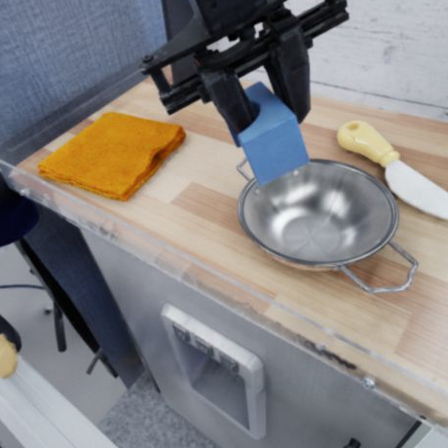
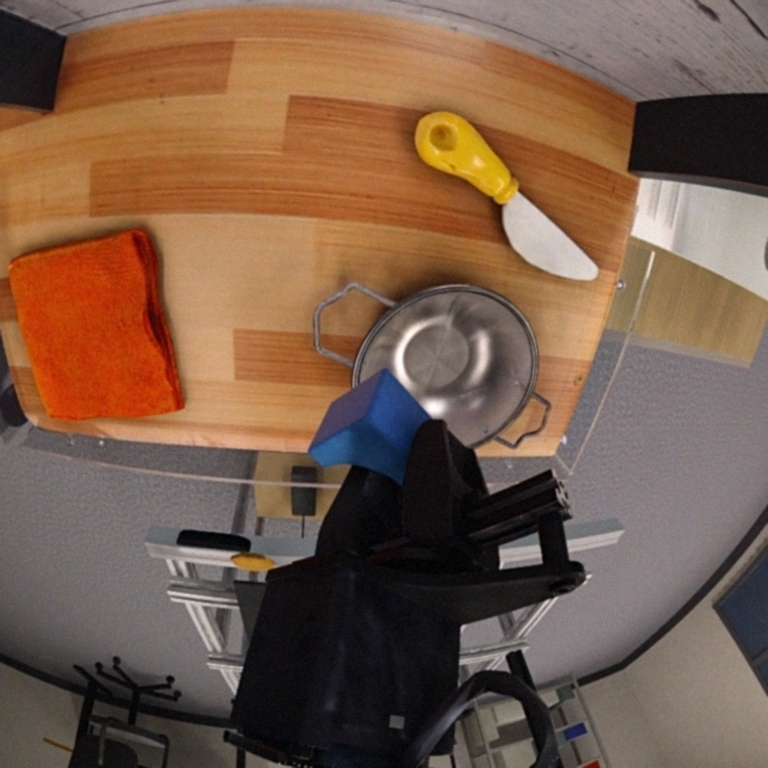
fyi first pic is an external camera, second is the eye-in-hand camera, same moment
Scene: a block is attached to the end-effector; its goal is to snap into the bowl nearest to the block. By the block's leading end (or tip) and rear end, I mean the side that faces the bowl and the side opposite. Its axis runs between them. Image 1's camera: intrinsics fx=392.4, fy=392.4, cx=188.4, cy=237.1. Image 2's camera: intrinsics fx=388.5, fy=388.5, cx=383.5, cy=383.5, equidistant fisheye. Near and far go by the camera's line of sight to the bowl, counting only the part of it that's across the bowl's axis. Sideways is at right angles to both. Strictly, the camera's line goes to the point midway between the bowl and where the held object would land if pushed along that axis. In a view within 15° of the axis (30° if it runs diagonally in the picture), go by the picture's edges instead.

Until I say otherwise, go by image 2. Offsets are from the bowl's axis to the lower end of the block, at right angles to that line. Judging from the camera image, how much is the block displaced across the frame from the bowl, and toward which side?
28.5 mm toward the left
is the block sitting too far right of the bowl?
no
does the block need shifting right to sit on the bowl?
yes
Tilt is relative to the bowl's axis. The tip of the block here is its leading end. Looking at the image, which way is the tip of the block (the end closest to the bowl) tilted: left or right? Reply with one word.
right
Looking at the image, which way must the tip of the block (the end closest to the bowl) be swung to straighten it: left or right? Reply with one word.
left
